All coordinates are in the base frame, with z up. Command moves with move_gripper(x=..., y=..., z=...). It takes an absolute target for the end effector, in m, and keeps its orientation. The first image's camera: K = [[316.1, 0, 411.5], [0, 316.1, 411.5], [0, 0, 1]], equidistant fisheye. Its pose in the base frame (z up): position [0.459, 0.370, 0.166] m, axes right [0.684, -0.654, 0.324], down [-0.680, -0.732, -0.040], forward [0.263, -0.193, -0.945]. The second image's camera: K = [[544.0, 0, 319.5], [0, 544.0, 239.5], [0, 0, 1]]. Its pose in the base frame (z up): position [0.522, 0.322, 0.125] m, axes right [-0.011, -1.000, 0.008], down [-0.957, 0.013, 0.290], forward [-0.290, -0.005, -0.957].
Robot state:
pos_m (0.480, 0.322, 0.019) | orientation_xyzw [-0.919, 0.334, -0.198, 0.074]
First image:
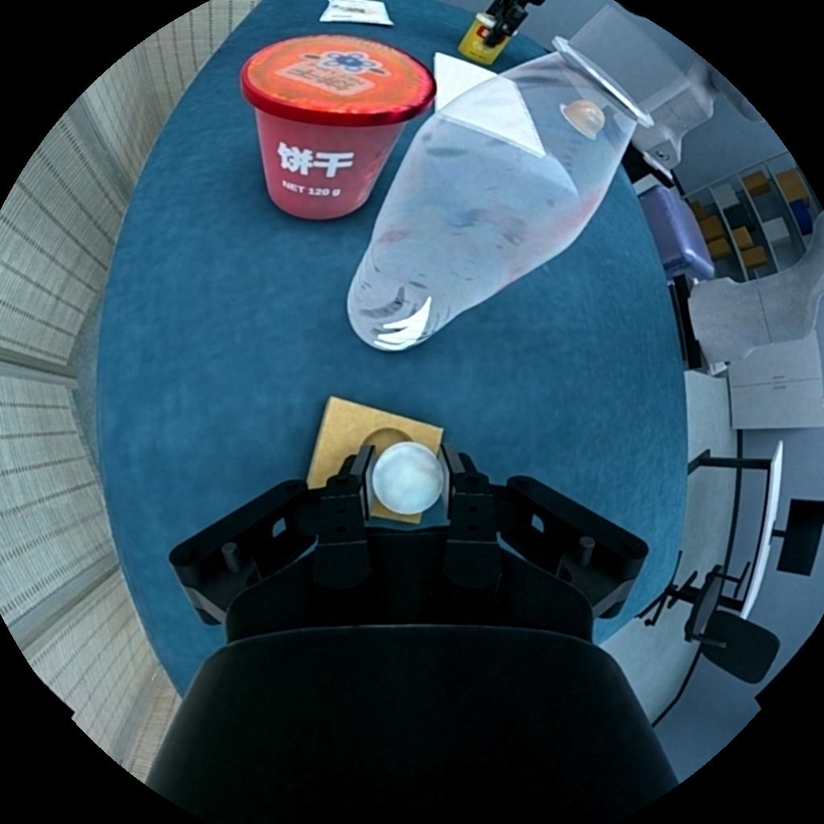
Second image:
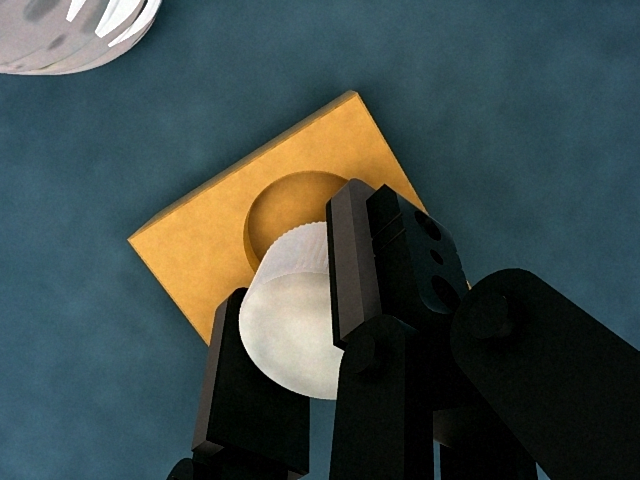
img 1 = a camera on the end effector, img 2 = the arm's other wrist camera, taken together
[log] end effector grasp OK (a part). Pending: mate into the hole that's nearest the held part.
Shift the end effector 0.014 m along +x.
move_gripper(x=0.494, y=0.322, z=0.019)
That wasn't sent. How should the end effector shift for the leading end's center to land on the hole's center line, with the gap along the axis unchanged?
move_gripper(x=0.482, y=0.327, z=0.019)
